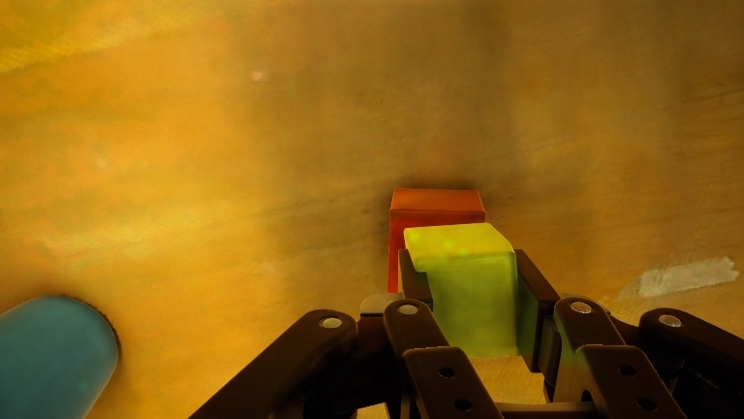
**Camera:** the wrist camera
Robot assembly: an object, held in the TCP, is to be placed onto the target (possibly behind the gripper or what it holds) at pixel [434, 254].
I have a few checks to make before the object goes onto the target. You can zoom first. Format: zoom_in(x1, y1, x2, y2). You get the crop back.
zoom_in(340, 150, 540, 350)
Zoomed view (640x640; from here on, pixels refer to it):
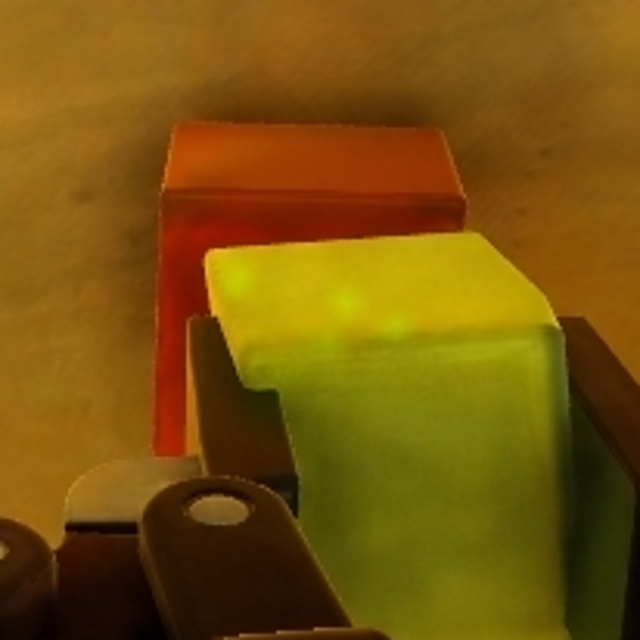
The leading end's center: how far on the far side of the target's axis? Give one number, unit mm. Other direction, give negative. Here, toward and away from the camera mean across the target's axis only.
-5
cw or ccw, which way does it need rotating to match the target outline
cw
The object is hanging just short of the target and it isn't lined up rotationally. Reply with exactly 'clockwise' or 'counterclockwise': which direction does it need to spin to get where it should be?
clockwise
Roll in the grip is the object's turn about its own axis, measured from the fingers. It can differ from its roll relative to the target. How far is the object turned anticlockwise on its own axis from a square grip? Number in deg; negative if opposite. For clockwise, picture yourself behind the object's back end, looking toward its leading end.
9.0
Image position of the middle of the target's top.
(304, 334)
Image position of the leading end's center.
(357, 378)
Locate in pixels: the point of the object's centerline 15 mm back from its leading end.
(368, 442)
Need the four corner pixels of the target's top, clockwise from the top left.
(155, 187), (470, 197), (446, 474), (150, 462)
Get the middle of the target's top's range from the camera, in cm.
20.0 cm
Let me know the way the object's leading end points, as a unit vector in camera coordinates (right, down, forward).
[0.08, -0.31, 0.95]
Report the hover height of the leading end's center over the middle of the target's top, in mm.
23
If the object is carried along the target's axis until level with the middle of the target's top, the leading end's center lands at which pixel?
(343, 294)
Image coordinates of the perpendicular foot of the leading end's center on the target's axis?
(313, 421)
